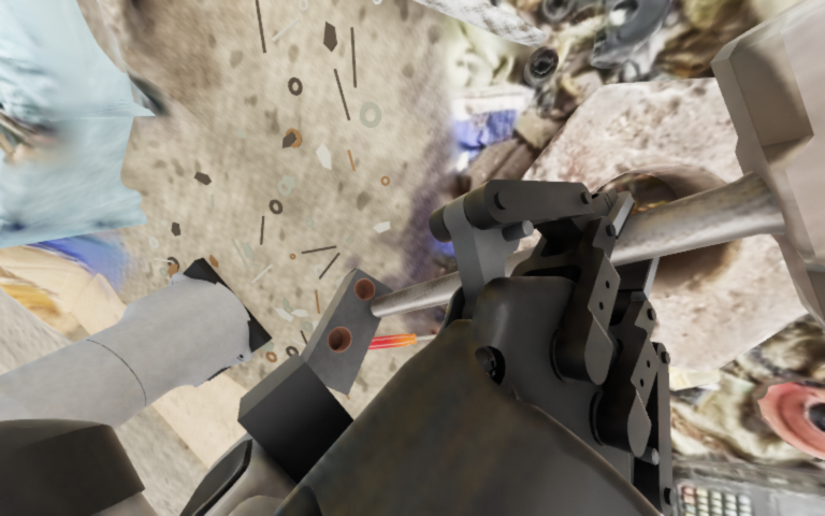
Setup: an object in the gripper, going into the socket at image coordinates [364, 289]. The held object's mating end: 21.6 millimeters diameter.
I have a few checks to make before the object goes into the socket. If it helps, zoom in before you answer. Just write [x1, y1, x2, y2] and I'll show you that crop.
[350, 260, 460, 370]
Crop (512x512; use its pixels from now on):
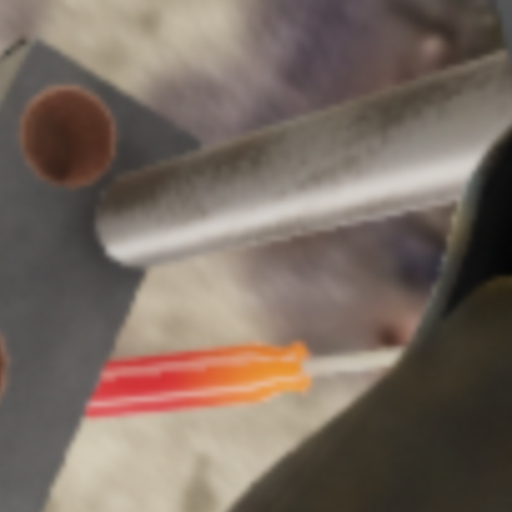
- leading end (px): [132, 221]
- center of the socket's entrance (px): [68, 136]
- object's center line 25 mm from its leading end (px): [198, 203]
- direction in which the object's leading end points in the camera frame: [-0.65, 0.29, 0.70]
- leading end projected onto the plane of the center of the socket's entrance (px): [105, 229]
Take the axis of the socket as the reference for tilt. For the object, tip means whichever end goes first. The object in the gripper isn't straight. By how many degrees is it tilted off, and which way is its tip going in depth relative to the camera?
8.1°, tip toward the camera
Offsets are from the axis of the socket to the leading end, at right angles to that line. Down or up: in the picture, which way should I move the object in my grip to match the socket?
up
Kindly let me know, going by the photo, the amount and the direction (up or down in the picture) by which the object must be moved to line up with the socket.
Up, 23.8 mm
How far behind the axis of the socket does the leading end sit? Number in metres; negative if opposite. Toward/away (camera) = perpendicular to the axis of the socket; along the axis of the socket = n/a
0.0012
